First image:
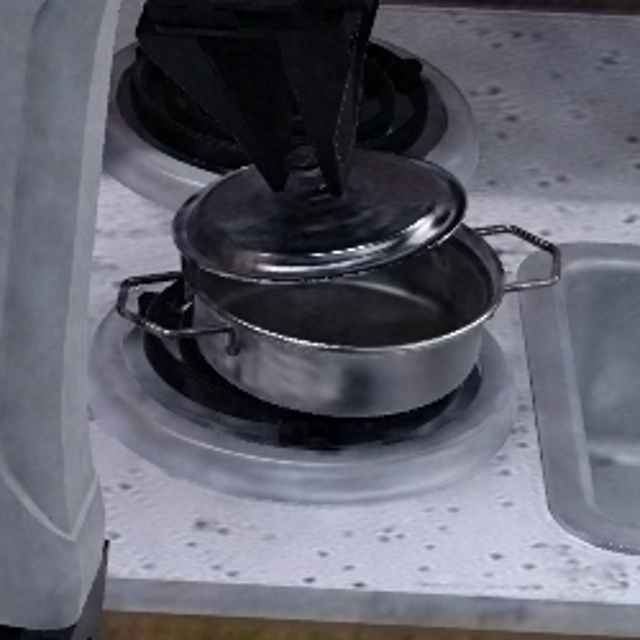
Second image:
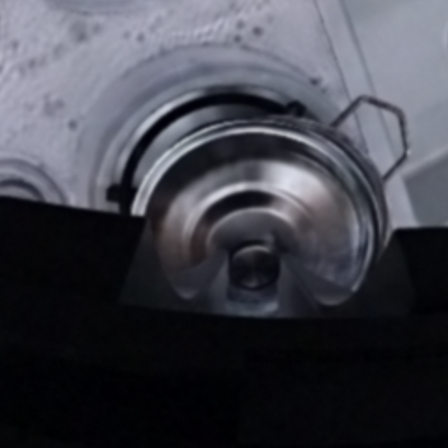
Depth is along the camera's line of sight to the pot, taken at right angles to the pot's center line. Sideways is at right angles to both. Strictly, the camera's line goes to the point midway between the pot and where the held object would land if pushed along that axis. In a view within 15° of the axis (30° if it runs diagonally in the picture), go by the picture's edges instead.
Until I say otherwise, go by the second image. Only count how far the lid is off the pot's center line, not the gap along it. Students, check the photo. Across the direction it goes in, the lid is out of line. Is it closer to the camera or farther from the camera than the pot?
Closer
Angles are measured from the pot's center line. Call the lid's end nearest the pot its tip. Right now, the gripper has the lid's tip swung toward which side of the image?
Right
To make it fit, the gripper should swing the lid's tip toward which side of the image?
Left
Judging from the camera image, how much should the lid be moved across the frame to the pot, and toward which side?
6.8 mm toward the right
